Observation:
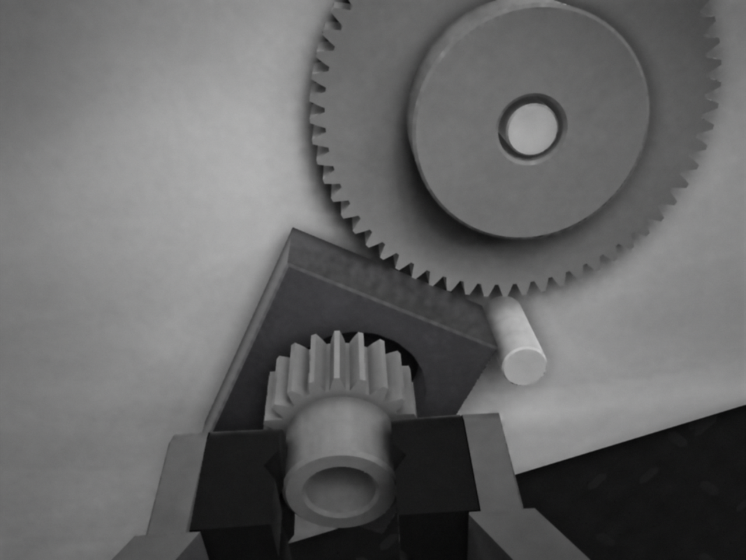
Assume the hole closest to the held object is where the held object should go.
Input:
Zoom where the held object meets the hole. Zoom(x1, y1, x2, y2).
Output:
zoom(150, 130, 580, 560)
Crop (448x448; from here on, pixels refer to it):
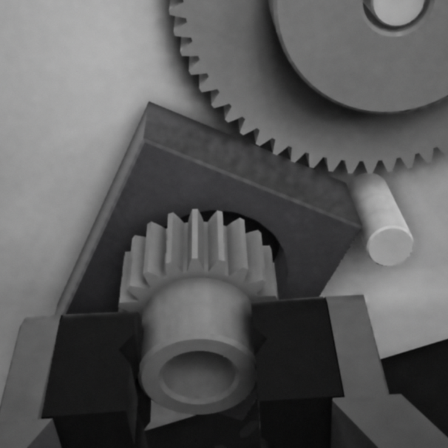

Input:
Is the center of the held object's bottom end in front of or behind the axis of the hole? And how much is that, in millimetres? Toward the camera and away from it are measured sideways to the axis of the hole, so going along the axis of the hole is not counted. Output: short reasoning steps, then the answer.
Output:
Leading end at (198, 268), hole at (214, 275)
Gap along the axis ≈ 8.6 mm
Pushed straight in, it lands at (198, 238)
Its miss has a component of 37.5 px toward the viewer
Scale that way ≈ 5.23 px/mm
Offset = 37.5 / 5.23 = 7.2 mm
Final answer: In front, 7.2 mm

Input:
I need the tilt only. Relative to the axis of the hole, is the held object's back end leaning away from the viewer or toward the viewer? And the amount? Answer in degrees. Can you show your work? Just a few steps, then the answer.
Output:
If it were straight, the held object would be seen about 34° from end-on
It's seen about 43° from end-on
Its back end leans 43 - 34 = 9° away from the viewer, so its leading end points toward the viewer
Final answer: Away, 9°

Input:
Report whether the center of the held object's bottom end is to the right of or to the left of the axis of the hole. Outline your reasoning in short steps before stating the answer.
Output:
Leading end at (198, 268), hole at (214, 275)
Gap along the axis ≈ 8.6 mm
Pushed straight in, it lands at (198, 238)
Its miss has a component of 14.7 px to the left
Scale that way ≈ 6.16 px/mm
Offset = 14.7 / 6.16 = 2.4 mm
Final answer: Left
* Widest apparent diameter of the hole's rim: 147 px
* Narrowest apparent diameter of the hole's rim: 123 px
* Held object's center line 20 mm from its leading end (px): (199, 375)
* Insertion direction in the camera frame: [-0.04, -0.43, 0.90]
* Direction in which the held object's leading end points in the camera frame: [-0.04, -0.57, 0.82]
